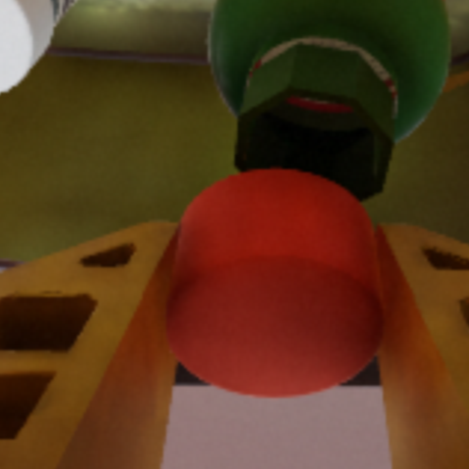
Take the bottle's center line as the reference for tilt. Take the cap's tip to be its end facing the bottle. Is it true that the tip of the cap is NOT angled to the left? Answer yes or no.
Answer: no
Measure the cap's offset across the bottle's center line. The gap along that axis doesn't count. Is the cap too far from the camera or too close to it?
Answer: Too far from the camera, by 13.9 mm.
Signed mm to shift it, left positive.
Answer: -2.9 mm
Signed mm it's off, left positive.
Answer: 2.9 mm
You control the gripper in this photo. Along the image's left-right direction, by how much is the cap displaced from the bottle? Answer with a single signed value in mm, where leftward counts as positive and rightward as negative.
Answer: +2.9 mm
